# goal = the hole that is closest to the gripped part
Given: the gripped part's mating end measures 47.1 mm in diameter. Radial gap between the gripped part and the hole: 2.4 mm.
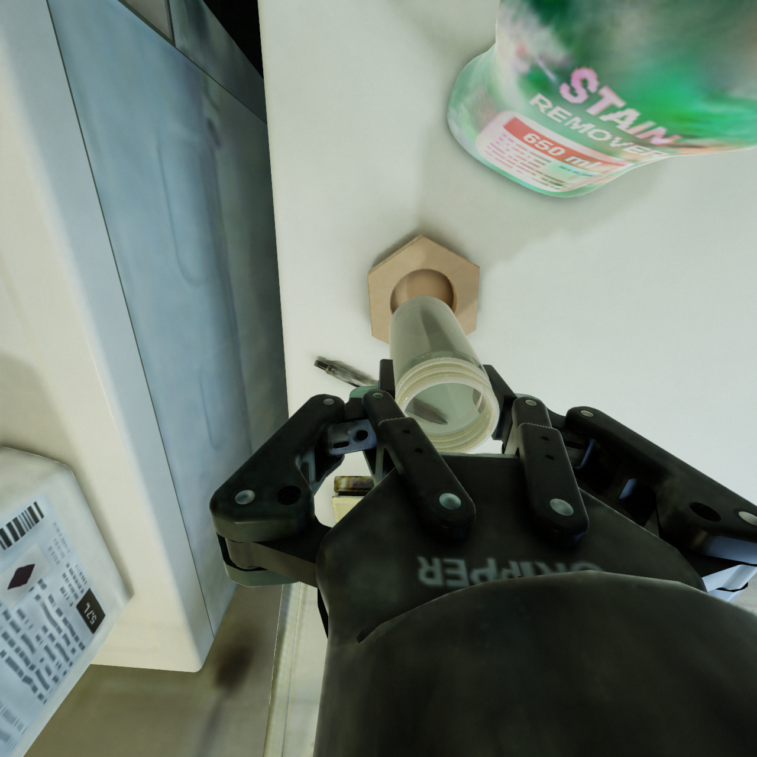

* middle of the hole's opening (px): (423, 303)
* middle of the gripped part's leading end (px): (421, 327)
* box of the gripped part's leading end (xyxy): [389, 295, 454, 356]
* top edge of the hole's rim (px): (425, 268)
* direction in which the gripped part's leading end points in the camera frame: [0.02, -0.50, 0.86]
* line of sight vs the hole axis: 14°
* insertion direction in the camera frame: [0.03, -0.43, 0.90]

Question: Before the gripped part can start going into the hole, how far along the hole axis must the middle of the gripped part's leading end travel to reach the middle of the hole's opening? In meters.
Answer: Can't tell exactly when looking along the axis: probably 0.0190 to 0.0460 m. A look from the side would help.
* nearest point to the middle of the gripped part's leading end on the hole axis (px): (427, 312)
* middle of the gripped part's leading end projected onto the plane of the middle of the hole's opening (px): (418, 317)

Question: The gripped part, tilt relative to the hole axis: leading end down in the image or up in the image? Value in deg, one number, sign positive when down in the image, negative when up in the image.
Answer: -5

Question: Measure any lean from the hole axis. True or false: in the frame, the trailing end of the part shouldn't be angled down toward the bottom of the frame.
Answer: True

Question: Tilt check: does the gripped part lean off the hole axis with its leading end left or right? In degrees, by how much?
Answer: left, 1°

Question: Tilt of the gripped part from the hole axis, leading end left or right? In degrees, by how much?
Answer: left, 1°

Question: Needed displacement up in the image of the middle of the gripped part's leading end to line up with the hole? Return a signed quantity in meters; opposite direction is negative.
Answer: +0.0108

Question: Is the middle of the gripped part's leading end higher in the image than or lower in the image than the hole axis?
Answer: lower
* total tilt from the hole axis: 5°
